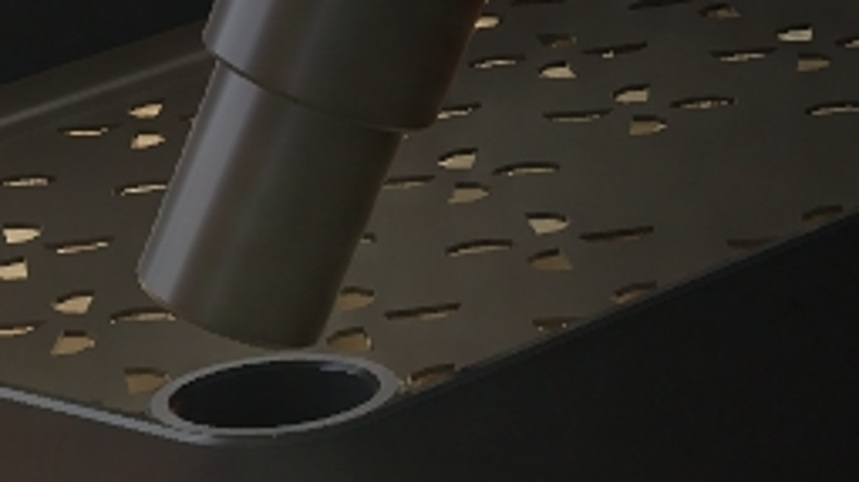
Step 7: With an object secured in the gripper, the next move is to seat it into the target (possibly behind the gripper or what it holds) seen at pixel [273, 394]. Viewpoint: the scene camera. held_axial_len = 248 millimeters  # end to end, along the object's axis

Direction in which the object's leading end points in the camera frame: [-0.32, 0.86, 0.39]

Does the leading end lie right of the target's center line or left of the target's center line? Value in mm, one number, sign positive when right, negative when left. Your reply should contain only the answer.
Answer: -3

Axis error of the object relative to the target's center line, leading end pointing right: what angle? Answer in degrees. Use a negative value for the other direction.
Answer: -26
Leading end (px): [225, 310]
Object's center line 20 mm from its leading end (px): [333, 41]
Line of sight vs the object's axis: 74°
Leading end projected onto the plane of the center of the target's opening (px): [234, 397]
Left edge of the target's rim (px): [172, 404]
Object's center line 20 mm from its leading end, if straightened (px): [199, 25]
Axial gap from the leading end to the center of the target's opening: 6 mm
